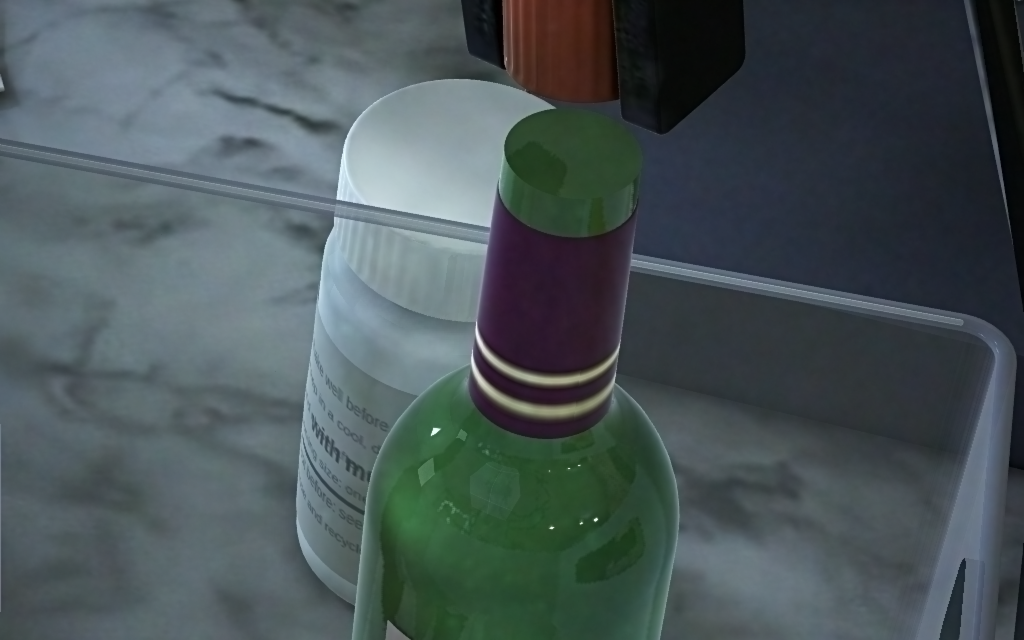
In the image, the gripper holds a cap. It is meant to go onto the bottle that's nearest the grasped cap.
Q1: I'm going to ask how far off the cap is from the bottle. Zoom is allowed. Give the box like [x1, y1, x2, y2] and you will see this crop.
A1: [420, 0, 730, 310]
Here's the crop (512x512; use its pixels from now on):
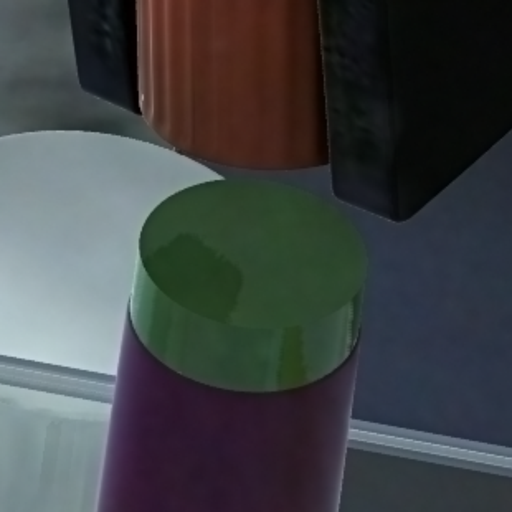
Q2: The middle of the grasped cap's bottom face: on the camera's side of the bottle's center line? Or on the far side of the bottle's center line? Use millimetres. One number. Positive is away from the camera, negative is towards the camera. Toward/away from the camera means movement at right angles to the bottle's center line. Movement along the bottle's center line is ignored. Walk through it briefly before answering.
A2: Bottom at [276, 98], bottle at [253, 252]
Gap along the axis ≈ 19.5 mm
Pushed straight on, it lands at [252, 267]
Its miss has a component of 15.2 px towards the camera
Scale that way ≈ 7.28 px/mm
Offset = 15.2 / 7.28 = 2.1 mm
Final answer: -2.1
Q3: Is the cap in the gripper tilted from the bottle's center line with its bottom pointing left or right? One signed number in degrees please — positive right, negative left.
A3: 7
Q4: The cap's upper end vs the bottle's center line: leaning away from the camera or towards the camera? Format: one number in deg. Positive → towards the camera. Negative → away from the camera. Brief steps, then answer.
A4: If it were straight, the cap would be seen about 51° from end-on
It's seen about 58° from end-on
Its upper end leans 58 - 51 = 7° away from the camera, so its bottom points towards the camera
Final answer: -7
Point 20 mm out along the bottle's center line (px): [278, 78]
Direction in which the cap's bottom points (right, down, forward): [0.02, 0.81, 0.59]
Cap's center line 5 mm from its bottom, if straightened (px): [282, 53]
